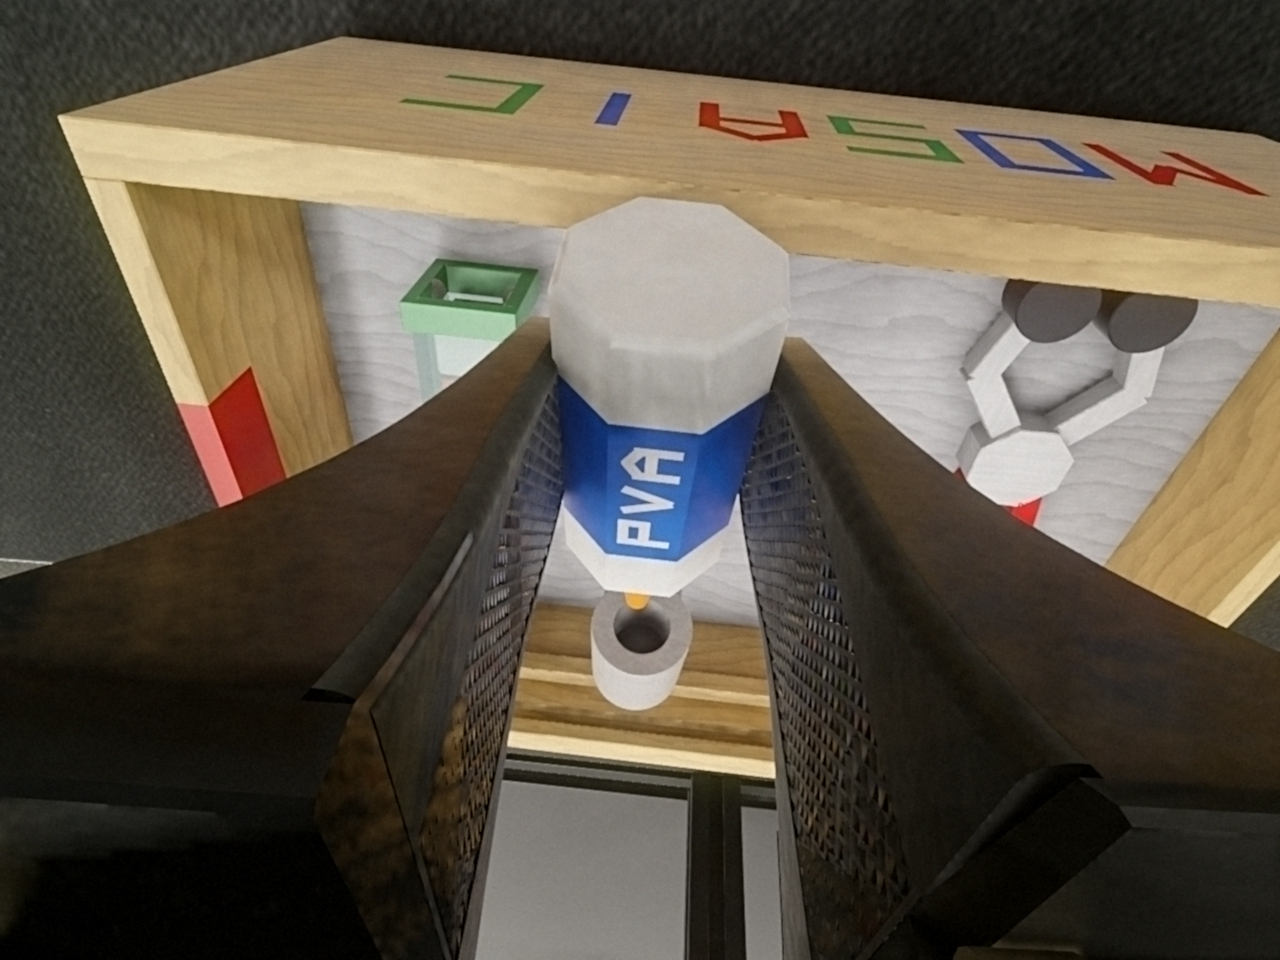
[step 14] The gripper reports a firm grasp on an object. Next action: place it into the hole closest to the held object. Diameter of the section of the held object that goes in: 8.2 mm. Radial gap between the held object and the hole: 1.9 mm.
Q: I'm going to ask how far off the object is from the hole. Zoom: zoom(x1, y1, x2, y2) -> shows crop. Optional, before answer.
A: zoom(540, 510, 730, 700)
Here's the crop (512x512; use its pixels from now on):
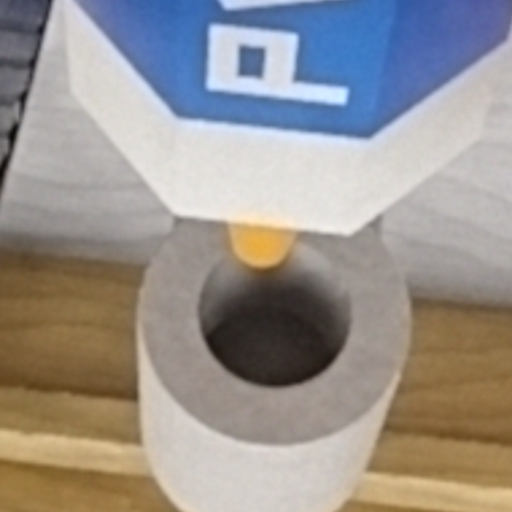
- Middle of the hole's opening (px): (275, 312)
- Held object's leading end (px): (261, 241)
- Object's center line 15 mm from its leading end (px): (272, 141)
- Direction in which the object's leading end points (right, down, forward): [-0.05, 0.58, 0.81]
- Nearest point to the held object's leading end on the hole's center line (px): (283, 257)
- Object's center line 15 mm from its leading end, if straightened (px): (271, 157)
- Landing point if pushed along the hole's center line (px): (254, 296)
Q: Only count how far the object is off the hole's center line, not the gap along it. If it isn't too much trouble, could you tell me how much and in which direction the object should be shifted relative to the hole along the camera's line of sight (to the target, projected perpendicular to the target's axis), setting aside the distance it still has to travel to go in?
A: 1 mm toward the camera
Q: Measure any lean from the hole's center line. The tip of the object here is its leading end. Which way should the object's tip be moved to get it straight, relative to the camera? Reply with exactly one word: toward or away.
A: away
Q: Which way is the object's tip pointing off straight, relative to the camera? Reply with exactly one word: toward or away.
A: toward
